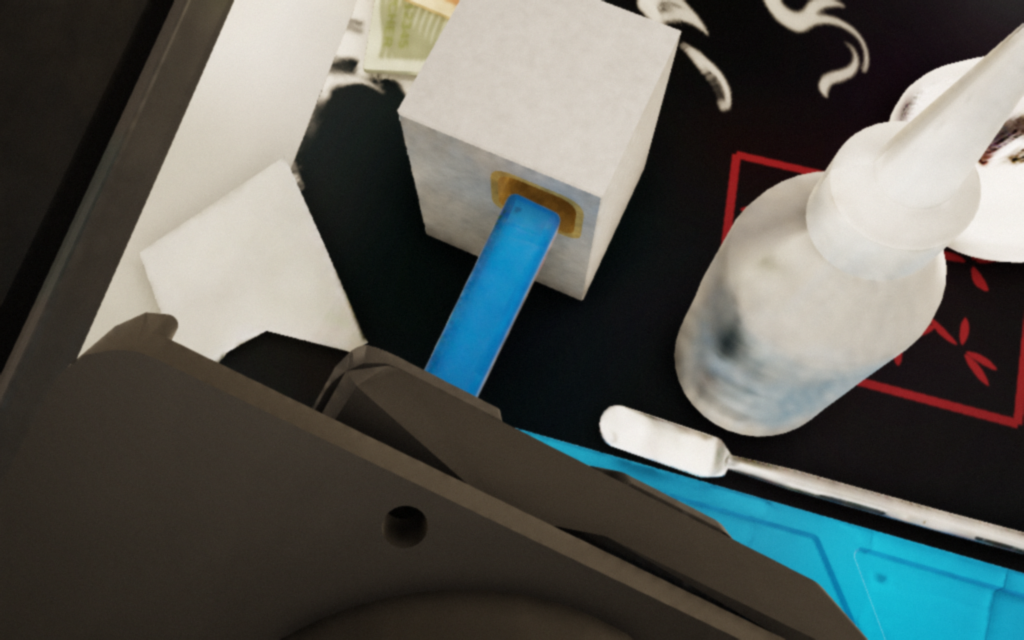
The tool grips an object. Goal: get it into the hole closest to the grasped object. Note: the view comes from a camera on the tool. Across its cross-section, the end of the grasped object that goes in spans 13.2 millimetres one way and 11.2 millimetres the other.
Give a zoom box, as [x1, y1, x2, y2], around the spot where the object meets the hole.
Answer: [370, 150, 650, 430]
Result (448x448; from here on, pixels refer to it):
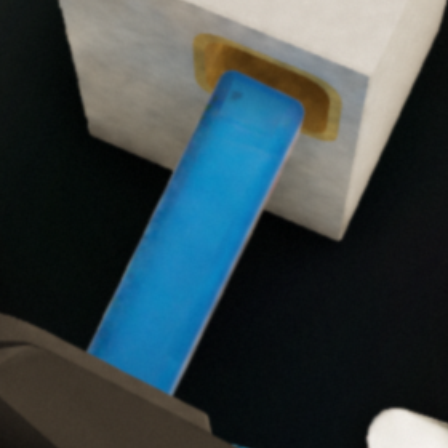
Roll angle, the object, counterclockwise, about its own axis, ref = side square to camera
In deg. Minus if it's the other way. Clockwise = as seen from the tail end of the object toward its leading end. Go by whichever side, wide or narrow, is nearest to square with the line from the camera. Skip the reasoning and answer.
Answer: 6
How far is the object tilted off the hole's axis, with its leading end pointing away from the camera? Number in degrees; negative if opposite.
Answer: 6
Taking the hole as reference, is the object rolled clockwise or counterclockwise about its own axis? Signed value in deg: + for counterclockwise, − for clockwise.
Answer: -4
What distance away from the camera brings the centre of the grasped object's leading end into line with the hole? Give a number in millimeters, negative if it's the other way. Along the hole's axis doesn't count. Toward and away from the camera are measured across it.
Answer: -0.1
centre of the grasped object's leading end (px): (264, 95)
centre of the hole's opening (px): (266, 88)
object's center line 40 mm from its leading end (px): (146, 337)
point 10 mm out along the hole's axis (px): (236, 147)
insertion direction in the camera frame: [0.42, -0.86, 0.28]
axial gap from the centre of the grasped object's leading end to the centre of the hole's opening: 1.1 mm
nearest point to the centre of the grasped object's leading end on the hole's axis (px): (262, 94)
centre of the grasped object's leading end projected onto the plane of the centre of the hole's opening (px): (267, 88)
